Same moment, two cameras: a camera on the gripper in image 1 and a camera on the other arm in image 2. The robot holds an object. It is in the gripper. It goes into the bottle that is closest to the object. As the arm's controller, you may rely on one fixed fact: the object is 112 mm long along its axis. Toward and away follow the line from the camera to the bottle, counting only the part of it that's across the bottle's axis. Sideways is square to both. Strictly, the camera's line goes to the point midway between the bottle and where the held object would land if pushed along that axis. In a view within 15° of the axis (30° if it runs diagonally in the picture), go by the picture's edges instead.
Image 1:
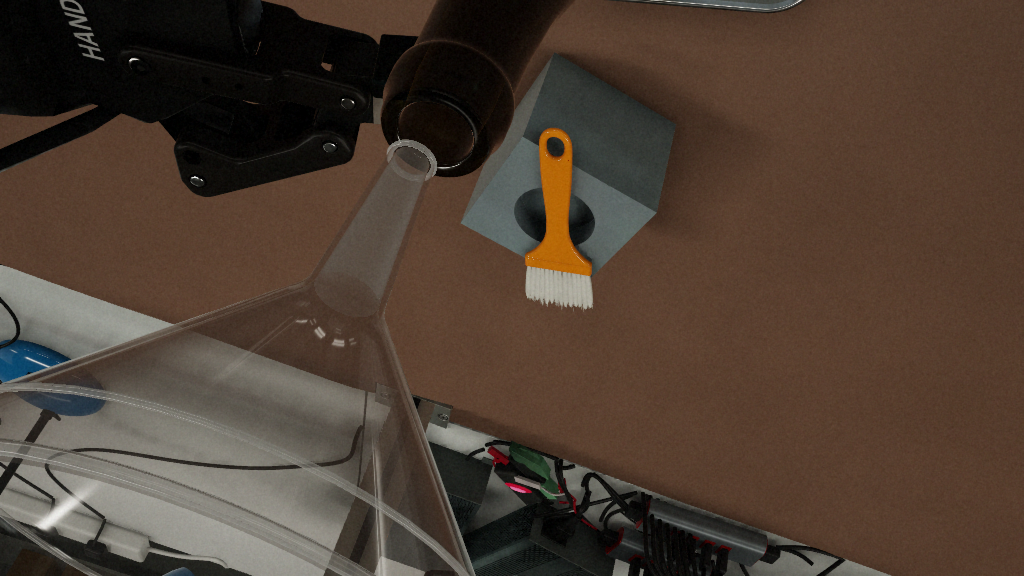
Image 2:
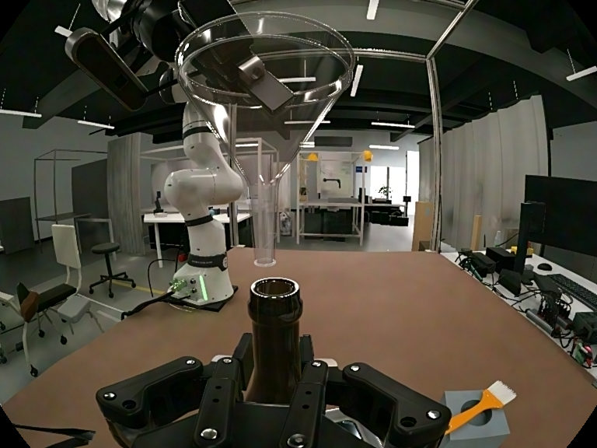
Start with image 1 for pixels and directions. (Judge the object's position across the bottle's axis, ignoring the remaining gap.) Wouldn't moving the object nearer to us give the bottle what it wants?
No

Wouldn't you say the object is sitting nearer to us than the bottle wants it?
Yes

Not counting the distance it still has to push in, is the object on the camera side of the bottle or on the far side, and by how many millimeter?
On the camera side, 4 mm.

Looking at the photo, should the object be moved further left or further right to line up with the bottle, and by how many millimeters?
Further right, 2 mm

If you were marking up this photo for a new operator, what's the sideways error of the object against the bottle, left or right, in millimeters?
Left, 2 mm
